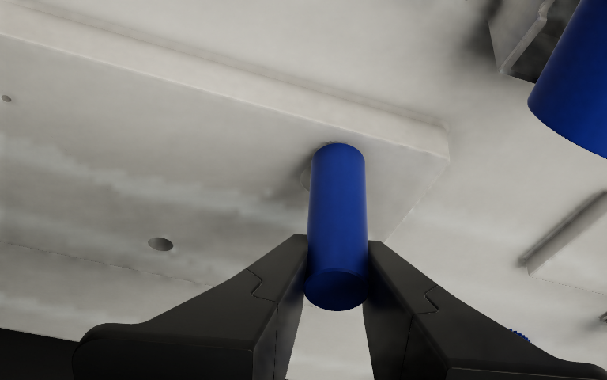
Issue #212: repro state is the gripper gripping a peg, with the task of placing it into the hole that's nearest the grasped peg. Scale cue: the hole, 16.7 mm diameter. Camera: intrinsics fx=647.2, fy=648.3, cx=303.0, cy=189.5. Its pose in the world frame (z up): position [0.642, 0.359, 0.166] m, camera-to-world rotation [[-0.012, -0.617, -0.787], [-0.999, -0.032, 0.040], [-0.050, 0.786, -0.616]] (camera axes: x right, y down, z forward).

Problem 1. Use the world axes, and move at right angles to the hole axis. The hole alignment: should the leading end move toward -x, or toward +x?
-x

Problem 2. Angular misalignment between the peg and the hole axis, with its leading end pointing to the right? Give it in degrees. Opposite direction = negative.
0

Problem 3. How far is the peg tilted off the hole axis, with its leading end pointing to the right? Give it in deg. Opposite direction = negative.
0

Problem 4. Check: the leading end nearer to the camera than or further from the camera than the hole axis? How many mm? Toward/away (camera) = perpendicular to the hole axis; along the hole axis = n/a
10.9 mm nearer

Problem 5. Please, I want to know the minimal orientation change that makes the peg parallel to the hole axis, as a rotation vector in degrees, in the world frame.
[0, -10, 0]

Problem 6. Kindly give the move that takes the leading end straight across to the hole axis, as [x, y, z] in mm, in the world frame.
[-11.0, 3.1, 0.0]

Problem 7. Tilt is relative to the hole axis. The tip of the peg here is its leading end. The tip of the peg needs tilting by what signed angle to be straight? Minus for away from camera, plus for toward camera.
+10°

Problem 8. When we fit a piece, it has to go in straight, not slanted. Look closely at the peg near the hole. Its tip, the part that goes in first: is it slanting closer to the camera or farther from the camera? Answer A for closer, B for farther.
B

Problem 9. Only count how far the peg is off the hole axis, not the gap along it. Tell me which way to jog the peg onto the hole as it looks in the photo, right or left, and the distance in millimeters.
Left, 3.1 millimeters

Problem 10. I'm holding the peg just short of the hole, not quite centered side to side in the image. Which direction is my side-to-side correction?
Leftward.
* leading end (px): (338, 163)
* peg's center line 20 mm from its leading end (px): (337, 209)
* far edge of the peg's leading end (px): (337, 183)
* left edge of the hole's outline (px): (300, 179)
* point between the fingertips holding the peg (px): (340, 248)
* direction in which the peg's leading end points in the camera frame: [0.05, -0.66, 0.75]
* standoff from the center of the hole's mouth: 2.3 mm
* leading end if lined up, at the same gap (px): (327, 186)
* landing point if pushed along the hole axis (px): (338, 157)
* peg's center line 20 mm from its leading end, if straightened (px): (336, 217)
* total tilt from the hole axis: 10°
